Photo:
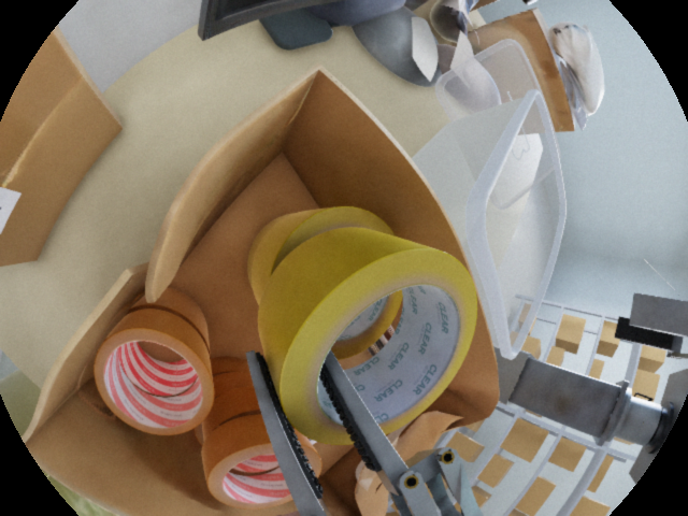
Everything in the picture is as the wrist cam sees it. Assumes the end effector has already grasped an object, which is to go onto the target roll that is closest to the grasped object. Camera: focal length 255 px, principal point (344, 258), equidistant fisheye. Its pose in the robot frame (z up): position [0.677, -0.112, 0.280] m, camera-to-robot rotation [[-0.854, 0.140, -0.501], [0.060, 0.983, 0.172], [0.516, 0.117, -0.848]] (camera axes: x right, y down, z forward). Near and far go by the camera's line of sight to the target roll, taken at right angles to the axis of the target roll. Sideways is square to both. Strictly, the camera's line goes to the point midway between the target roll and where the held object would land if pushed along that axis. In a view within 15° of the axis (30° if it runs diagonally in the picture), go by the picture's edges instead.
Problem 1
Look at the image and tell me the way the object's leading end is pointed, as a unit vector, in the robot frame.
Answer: [-0.11, -0.11, -0.99]
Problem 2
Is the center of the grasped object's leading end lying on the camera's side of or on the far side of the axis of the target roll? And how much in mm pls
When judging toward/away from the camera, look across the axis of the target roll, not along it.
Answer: 4 mm to the camera's side
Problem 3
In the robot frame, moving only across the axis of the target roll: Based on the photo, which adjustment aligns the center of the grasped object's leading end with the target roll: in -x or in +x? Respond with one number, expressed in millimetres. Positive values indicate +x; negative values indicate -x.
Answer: -13
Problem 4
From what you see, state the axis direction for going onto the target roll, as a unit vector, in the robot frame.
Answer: [0.00, 0.00, -1.00]
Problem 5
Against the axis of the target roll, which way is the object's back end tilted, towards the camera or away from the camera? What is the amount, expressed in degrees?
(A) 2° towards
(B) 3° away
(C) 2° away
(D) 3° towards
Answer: A
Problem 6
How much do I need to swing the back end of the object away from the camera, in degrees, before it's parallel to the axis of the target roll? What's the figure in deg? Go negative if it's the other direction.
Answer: 2
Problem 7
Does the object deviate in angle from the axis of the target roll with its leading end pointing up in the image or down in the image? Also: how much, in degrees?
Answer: 9° up
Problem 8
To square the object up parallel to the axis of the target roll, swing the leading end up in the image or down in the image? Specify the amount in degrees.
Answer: 9° down
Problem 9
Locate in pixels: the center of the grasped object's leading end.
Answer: (346, 315)
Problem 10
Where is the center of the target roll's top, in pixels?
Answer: (347, 287)
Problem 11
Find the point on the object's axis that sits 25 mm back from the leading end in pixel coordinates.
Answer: (364, 332)
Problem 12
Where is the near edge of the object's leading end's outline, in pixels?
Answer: (269, 278)
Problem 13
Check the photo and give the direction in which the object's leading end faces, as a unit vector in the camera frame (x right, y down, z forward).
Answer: [-0.42, -0.24, 0.87]
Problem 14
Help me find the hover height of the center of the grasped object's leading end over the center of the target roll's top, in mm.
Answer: 19
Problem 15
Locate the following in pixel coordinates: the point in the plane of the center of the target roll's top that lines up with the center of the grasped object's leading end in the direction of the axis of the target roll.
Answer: (333, 307)
